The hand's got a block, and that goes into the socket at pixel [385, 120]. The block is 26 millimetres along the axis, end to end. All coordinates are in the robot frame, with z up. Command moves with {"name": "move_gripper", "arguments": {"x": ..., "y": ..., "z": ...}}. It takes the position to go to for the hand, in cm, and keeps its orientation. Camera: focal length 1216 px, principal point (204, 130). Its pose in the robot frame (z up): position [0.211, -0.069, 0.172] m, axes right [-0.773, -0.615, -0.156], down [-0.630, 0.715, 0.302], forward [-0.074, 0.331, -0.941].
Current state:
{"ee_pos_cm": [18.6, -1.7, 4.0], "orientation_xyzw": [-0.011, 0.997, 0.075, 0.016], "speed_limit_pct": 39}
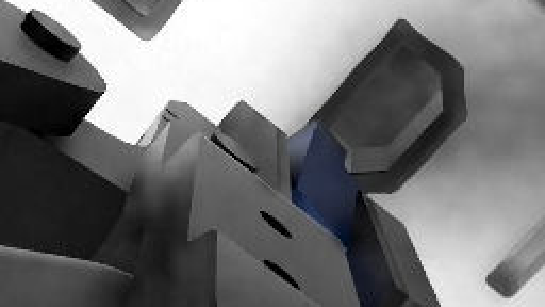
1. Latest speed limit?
39%

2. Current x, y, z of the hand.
[18.6, -1.7, 4.0]

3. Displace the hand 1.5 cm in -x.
{"name": "move_gripper", "arguments": {"x": 17.1, "y": -1.7, "z": 4.0}}
